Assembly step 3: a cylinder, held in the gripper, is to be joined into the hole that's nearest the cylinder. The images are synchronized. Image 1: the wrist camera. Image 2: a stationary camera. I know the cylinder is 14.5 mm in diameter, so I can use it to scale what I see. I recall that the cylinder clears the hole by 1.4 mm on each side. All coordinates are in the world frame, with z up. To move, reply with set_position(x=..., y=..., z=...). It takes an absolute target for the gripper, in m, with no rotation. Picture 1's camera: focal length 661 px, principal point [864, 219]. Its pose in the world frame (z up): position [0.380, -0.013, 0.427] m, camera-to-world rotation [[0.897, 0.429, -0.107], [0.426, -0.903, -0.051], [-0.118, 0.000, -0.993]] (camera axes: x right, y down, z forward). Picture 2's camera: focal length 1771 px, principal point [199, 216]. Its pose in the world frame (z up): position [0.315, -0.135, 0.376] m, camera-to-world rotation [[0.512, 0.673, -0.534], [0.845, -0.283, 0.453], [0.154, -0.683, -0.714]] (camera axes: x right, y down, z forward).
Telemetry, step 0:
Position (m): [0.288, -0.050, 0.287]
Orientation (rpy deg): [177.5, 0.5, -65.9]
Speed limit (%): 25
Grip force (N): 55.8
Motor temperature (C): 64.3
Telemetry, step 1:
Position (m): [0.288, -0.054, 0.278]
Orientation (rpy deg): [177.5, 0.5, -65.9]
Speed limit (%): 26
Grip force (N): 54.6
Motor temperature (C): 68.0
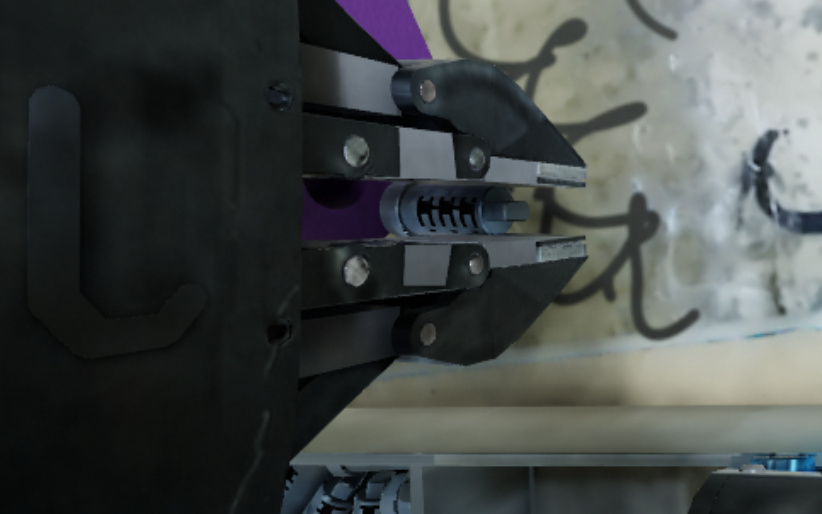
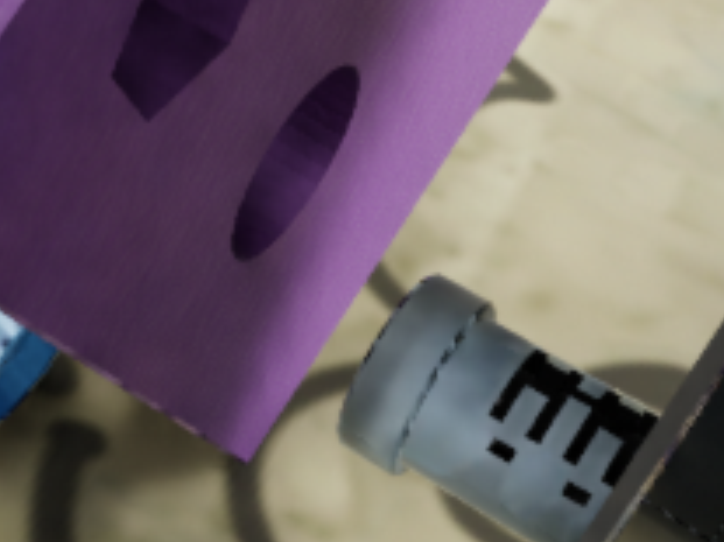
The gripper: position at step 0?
[0.288, -0.050, 0.287]
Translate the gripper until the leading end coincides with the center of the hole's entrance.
set_position(x=0.272, y=-0.052, z=0.282)
